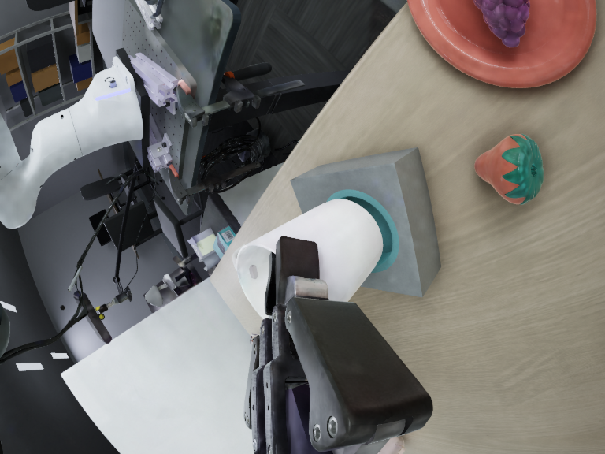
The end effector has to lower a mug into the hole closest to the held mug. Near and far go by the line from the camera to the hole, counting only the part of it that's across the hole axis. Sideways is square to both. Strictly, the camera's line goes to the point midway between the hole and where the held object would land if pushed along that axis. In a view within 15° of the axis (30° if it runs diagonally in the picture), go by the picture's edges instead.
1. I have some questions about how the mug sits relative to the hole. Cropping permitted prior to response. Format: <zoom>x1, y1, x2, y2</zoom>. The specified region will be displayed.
<zoom>260, 120, 430, 290</zoom>
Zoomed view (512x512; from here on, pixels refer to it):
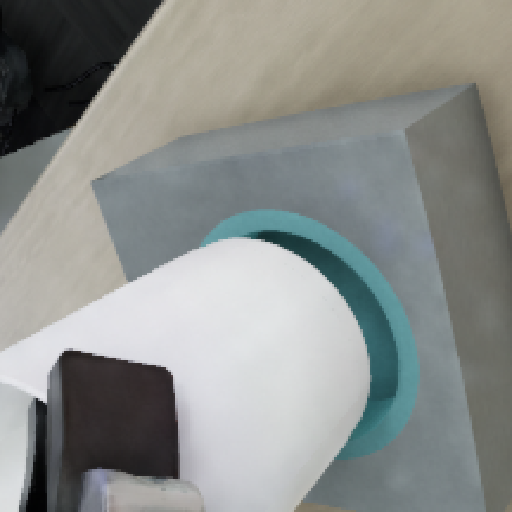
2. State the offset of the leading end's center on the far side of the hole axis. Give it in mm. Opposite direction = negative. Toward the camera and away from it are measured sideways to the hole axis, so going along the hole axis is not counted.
-8.0
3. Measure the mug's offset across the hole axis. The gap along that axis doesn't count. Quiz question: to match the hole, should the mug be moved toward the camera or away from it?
Away from it
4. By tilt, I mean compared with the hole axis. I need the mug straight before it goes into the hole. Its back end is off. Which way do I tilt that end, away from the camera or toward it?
Away from the camera.
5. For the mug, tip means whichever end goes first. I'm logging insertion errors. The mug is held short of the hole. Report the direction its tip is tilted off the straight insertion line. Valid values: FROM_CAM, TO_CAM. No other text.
FROM_CAM
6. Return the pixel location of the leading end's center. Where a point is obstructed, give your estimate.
(263, 351)
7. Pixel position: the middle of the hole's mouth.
(295, 342)
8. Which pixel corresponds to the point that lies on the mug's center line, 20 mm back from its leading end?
(222, 387)
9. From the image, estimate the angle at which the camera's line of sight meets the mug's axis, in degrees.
43
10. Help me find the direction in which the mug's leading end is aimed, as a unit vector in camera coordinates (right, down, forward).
[0.63, -0.43, 0.65]
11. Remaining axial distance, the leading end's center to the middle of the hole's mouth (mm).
19.0 mm
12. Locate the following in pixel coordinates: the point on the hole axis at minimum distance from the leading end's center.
(257, 374)
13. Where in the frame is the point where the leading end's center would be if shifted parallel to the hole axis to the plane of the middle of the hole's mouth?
(302, 319)
